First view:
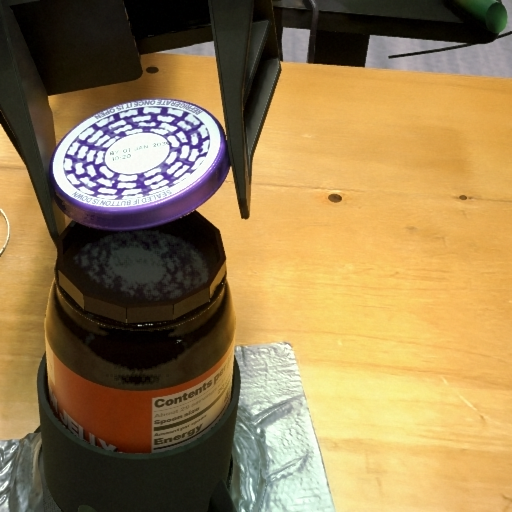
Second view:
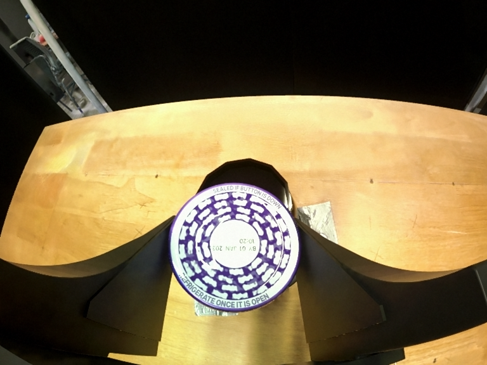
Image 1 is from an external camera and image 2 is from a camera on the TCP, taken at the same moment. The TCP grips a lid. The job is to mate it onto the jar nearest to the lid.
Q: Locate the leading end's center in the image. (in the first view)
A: (141, 170)
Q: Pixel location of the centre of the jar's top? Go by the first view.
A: (141, 248)
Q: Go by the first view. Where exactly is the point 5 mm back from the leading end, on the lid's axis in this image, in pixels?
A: (139, 159)
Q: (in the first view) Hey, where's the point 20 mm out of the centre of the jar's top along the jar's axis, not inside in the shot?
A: (141, 204)
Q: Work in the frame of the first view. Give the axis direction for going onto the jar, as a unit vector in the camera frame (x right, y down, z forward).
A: [-0.07, 0.75, 0.66]
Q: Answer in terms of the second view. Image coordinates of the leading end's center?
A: (234, 247)
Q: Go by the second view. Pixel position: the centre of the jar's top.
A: (240, 200)
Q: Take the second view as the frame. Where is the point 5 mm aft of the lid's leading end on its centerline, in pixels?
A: (234, 244)
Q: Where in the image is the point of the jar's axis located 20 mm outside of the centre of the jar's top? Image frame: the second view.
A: (233, 186)
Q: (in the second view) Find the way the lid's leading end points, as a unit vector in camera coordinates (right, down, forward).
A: [-0.04, 0.47, 0.88]
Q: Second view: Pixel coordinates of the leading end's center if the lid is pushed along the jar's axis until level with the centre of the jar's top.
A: (239, 251)
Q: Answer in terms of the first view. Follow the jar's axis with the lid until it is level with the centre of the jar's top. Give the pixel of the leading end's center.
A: (141, 195)
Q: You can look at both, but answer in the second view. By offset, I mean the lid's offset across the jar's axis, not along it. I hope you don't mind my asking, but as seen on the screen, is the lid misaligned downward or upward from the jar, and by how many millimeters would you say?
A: Downward, 30.4 mm
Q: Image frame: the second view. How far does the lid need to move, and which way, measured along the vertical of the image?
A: 30.4 mm toward the top
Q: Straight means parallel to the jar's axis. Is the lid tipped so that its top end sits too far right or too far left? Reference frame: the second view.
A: right
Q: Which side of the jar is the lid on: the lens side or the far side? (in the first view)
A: the far side
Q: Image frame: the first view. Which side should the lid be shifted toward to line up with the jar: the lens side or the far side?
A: the lens side
